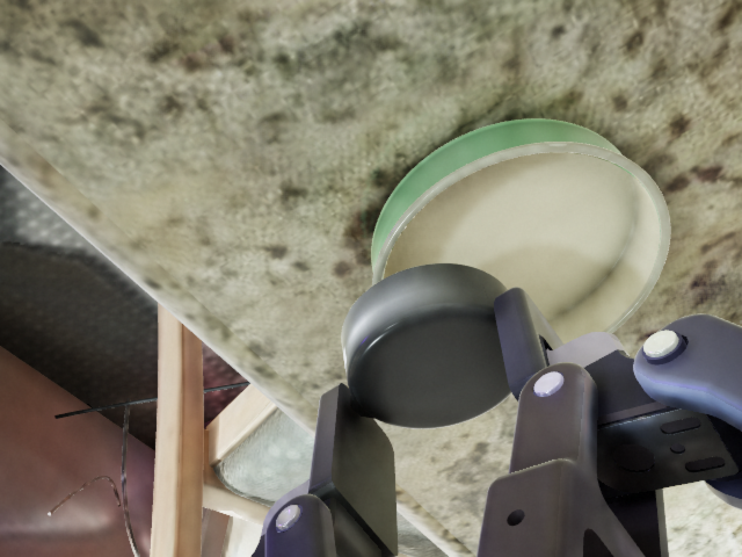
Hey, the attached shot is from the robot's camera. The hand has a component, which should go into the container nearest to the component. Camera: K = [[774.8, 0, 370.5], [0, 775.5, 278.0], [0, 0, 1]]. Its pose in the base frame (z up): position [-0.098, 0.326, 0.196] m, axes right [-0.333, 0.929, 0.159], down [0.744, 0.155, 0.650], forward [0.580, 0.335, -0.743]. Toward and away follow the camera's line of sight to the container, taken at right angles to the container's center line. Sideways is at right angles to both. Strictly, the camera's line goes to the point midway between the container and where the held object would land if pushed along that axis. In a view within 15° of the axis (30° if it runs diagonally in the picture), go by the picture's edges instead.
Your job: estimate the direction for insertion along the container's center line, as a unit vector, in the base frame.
[0.00, 0.00, -1.00]
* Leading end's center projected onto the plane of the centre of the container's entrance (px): (417, 292)
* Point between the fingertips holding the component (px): (445, 369)
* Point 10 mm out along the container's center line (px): (536, 305)
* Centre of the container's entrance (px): (523, 277)
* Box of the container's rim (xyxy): [381, 153, 662, 376]
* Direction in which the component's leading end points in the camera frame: [-0.13, -0.67, 0.73]
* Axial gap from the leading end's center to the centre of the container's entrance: 12.5 mm
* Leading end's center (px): (428, 328)
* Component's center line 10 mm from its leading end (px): (437, 361)
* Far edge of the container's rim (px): (550, 364)
